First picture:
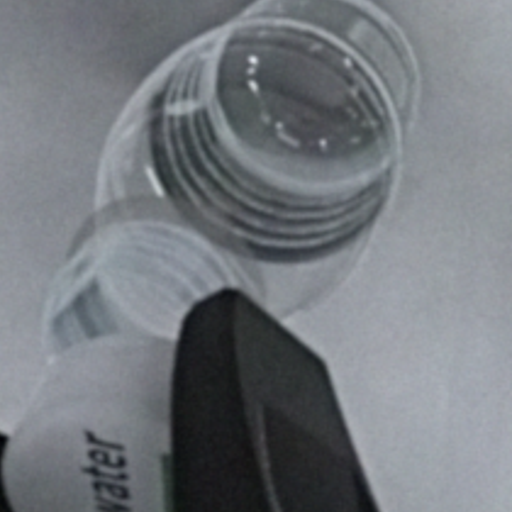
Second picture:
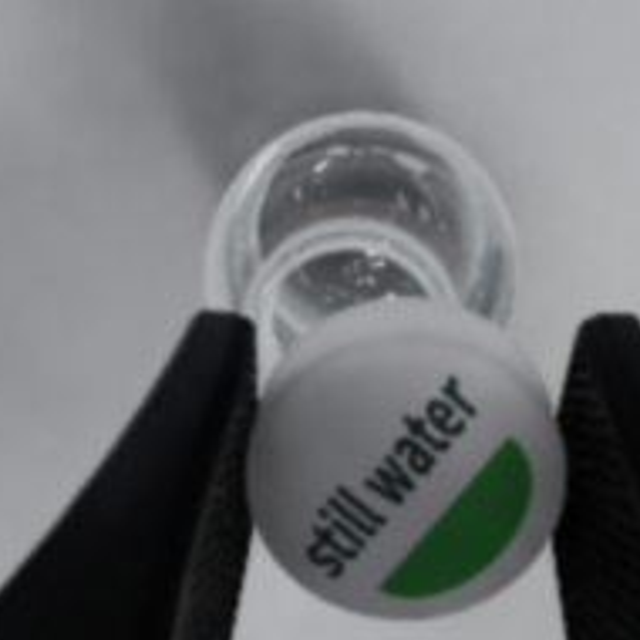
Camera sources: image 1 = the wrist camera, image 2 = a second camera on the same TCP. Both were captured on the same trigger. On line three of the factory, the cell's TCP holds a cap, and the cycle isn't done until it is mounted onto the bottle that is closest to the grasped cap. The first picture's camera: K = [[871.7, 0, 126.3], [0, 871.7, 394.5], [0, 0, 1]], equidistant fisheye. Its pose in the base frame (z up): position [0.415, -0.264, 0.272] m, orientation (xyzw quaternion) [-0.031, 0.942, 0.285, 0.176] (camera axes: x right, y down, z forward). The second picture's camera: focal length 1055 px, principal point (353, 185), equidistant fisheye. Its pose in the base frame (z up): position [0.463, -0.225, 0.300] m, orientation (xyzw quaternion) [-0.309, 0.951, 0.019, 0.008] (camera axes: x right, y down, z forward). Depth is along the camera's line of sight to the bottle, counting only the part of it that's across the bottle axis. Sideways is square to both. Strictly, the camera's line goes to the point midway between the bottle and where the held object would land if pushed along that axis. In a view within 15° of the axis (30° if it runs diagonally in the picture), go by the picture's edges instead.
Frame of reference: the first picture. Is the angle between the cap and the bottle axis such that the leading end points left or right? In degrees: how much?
Left, 7°
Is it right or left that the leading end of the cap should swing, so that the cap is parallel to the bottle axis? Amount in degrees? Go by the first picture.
Right, 7°
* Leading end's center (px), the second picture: (405, 440)
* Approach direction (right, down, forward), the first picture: [0.35, -0.53, 0.78]
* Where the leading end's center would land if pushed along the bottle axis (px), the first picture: (189, 379)
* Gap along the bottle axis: 14.1 mm
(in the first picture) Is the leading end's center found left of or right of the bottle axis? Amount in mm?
Right, 9.7 mm
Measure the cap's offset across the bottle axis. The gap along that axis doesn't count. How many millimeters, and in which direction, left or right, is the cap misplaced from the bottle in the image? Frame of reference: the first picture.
9.7 mm, right
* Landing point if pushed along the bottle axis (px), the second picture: (402, 407)
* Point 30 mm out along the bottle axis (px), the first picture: (24, 487)
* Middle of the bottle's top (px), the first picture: (121, 352)
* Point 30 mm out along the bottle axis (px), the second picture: (338, 403)
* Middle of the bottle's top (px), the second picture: (349, 343)
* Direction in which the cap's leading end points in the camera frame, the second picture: [0.04, -0.17, 0.99]
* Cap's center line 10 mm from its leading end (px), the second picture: (405, 481)
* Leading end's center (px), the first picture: (155, 439)
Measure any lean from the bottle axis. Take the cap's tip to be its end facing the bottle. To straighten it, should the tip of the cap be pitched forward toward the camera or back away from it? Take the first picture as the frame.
The tip should be pitched back away from the camera.
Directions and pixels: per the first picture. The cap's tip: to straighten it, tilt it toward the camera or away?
Away, by 4°.
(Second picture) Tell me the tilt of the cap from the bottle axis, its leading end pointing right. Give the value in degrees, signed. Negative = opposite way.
+1
